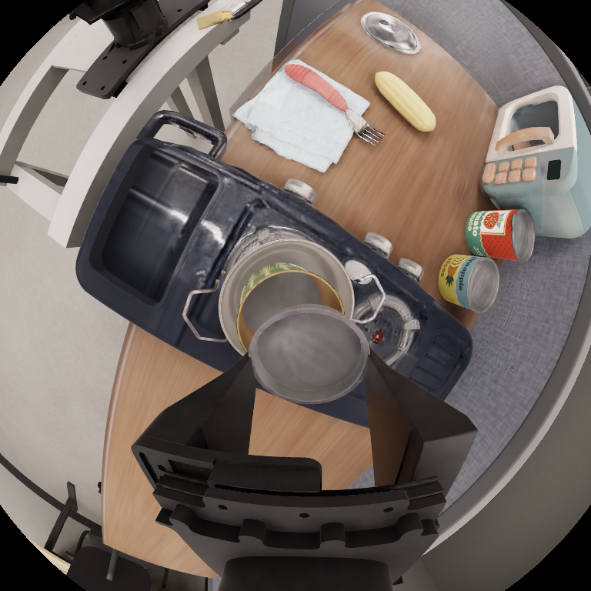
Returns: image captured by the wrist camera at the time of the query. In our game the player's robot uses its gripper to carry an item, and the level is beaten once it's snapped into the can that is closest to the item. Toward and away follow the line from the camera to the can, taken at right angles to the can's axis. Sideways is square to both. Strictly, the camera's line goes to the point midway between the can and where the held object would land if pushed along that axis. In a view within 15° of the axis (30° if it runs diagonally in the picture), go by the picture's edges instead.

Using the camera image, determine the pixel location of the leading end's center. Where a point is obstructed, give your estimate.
[309, 351]
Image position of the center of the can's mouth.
[292, 325]
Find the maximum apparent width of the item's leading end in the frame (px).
105
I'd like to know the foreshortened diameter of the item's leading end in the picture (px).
85
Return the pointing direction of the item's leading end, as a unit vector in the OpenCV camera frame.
[0.06, -0.39, 0.92]
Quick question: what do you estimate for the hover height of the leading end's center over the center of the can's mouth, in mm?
9.6
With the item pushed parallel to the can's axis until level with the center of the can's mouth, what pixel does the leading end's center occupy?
[305, 344]
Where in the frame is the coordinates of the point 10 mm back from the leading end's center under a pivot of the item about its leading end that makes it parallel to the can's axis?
[313, 359]
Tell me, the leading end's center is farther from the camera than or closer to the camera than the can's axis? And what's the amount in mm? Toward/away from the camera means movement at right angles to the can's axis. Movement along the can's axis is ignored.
14.8 mm farther
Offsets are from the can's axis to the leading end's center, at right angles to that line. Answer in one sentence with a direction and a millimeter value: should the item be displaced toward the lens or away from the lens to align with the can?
It should be displaced 14.8 mm toward the lens.
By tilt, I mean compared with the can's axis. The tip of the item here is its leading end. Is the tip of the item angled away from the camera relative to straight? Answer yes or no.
no
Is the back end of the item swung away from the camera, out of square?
Yes
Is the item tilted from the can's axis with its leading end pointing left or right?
right
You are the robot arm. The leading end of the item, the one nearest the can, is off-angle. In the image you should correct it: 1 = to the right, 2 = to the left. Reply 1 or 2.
2
